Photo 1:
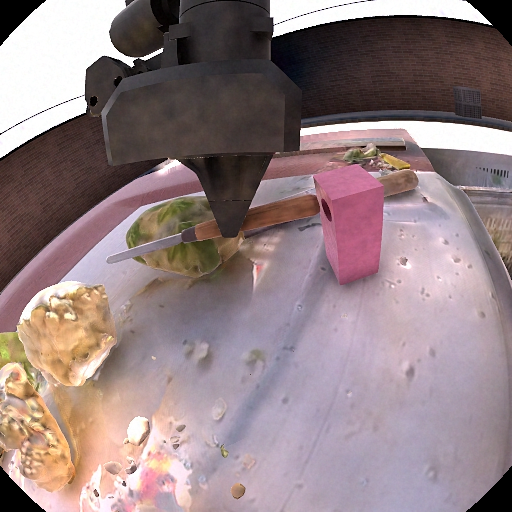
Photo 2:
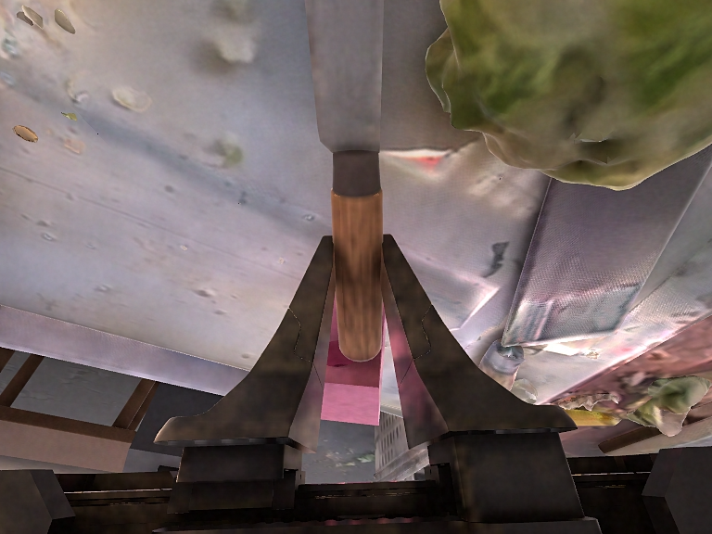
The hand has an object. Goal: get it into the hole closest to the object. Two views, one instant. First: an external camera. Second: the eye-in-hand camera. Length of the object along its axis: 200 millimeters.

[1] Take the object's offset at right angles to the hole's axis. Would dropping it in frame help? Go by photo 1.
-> Yes
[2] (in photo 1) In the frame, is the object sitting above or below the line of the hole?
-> Above
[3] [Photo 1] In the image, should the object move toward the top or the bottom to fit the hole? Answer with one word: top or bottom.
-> bottom
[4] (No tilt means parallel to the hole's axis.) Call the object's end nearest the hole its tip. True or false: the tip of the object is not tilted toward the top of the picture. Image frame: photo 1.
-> True
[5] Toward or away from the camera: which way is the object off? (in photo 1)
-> Away from the camera
